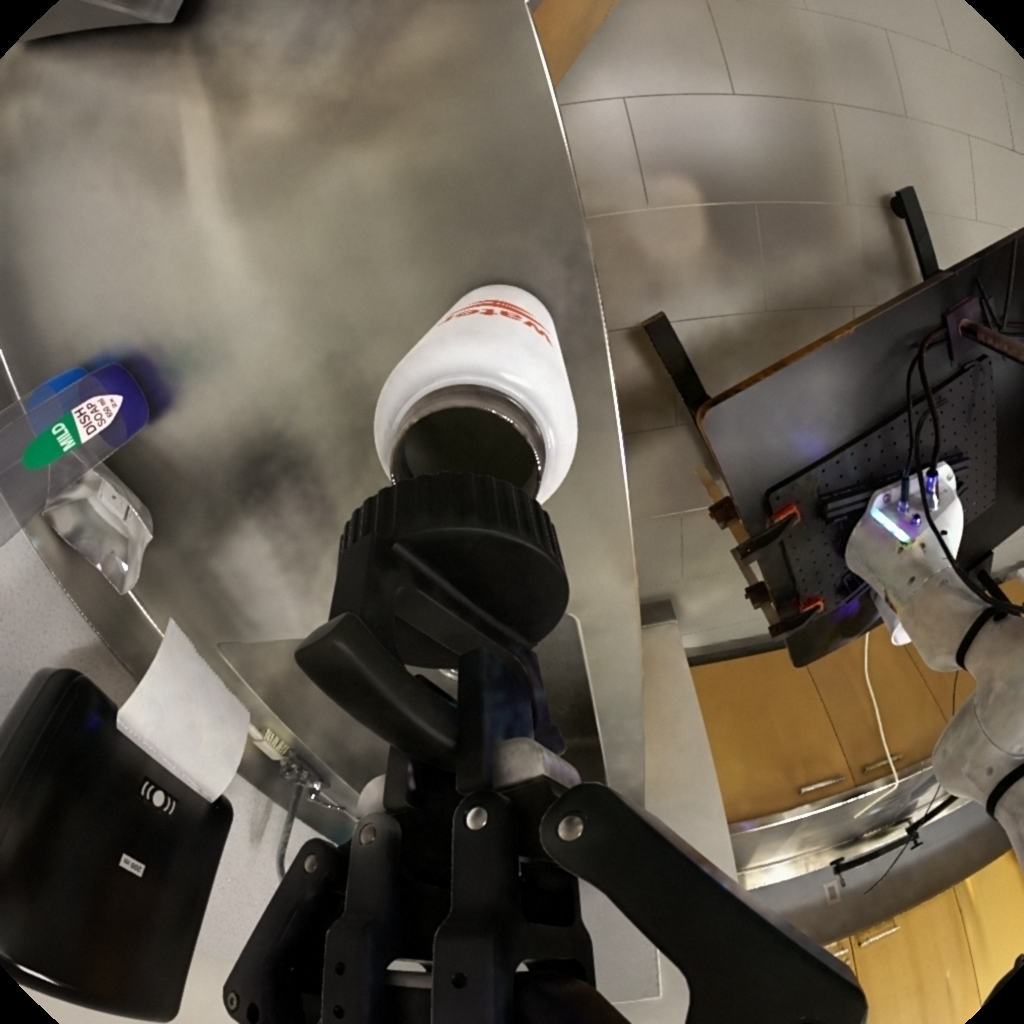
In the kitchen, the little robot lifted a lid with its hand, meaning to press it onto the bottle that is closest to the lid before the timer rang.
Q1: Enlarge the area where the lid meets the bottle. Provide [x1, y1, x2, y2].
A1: [250, 380, 640, 770]
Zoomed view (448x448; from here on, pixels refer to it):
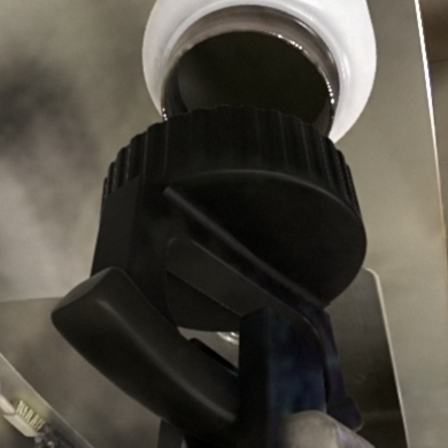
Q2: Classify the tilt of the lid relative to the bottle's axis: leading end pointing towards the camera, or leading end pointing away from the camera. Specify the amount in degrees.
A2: towards, 6.4°
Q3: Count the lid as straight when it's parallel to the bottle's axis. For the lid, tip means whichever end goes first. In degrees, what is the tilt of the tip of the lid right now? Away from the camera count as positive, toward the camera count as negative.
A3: -6.4°
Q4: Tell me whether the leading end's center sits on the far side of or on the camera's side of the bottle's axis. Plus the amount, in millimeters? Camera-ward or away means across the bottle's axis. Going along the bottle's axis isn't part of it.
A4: far side, 8.6 mm
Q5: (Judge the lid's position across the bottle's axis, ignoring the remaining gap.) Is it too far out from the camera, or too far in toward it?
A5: Too far out from the camera, 8.6 mm.
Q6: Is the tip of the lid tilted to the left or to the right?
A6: The tip is tilted to the left.
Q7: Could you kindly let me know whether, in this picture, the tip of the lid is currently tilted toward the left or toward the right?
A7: The tip is tilted toward the left.
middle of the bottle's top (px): [245, 110]
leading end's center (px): [228, 204]
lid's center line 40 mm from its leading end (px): [236, 333]
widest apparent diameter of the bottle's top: 177 px
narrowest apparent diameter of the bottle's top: 153 px
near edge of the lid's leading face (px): [255, 104]
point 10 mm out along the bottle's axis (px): [241, 126]
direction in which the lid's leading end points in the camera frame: [-0.13, -0.67, 0.73]
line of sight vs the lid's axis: 47.8°
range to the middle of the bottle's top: 17.4 cm
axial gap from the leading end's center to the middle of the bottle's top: 36.8 mm
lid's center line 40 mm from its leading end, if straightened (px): [204, 318]
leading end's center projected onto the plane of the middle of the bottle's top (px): [244, 133]
